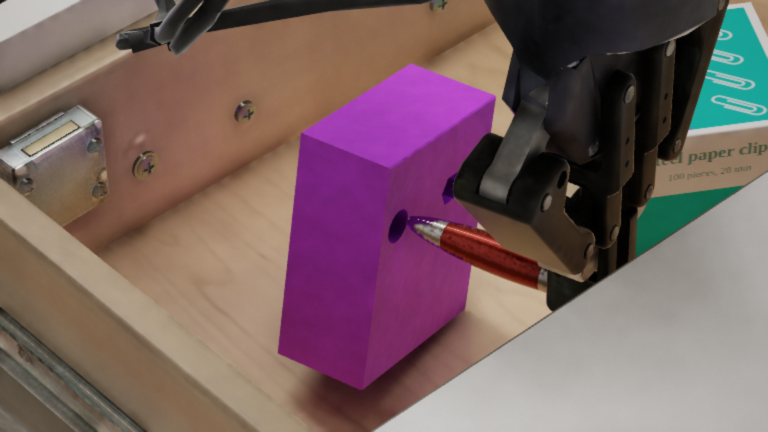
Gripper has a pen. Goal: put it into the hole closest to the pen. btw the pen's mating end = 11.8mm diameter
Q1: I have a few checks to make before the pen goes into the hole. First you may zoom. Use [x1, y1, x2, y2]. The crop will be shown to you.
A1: [350, 120, 500, 270]
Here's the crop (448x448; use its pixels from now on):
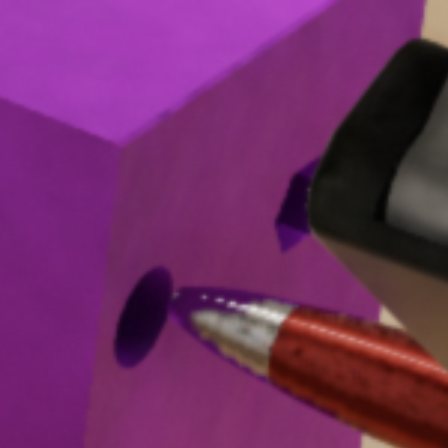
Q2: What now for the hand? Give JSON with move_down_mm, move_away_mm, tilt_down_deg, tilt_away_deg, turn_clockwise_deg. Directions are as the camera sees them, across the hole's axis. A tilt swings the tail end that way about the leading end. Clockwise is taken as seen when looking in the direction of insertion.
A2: {"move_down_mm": 3.0, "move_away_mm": 3.5, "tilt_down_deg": 1, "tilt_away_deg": 1, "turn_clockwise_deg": 0}
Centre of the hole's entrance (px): (143, 317)
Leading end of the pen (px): (175, 301)
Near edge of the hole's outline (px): (122, 309)
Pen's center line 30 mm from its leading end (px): (403, 391)
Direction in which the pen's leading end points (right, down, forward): [-0.84, -0.33, 0.43]
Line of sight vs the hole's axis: 66°
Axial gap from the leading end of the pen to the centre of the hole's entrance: 4.5 mm
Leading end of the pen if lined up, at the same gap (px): (177, 331)
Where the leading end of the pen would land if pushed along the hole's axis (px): (142, 287)
